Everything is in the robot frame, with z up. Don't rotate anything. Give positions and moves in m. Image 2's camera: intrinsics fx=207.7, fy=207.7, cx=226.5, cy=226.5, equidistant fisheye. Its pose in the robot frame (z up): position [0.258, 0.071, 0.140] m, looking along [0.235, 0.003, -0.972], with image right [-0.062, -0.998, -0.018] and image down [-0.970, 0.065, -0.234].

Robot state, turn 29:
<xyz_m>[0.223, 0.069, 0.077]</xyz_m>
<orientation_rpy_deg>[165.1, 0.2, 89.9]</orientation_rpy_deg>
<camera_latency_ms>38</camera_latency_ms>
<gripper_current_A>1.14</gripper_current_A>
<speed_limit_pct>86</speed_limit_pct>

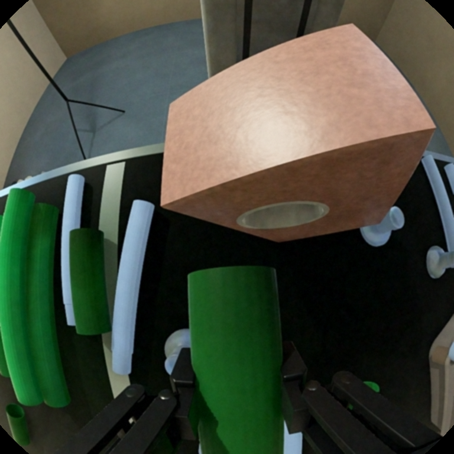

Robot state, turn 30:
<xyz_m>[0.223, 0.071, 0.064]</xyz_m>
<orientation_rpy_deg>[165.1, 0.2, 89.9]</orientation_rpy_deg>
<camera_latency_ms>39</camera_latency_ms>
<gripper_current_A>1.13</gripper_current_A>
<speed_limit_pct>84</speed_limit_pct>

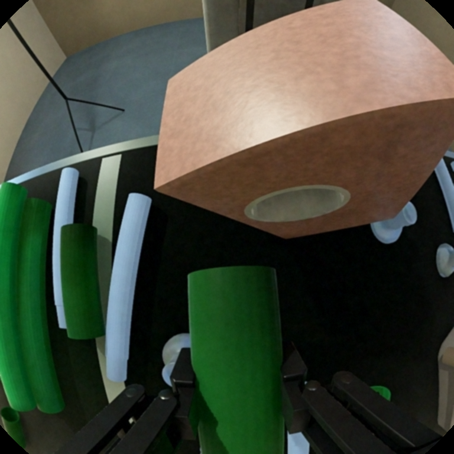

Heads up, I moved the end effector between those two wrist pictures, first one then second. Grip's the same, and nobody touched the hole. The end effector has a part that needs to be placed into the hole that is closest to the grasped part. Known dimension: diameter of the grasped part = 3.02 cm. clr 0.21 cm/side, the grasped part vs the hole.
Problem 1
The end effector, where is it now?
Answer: [0.223, 0.071, 0.064]
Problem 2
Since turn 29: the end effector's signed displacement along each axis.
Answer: [0.000, 0.002, -0.013]
